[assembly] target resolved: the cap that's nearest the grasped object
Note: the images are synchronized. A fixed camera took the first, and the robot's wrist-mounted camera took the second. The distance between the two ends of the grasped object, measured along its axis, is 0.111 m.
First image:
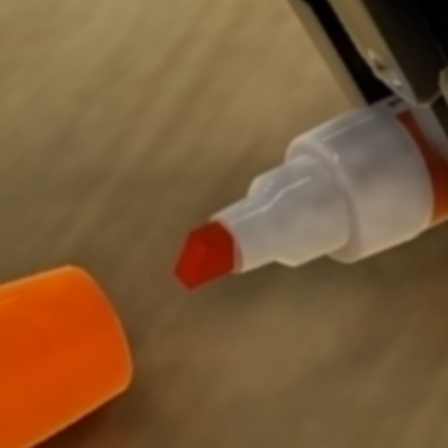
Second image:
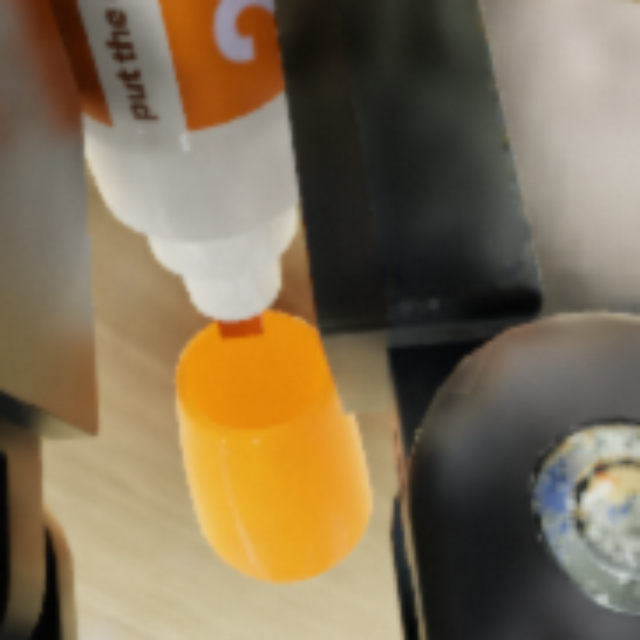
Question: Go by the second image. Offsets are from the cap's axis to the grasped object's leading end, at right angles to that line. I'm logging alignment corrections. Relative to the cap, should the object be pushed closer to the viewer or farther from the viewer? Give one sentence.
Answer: It should be pushed farther from the viewer.
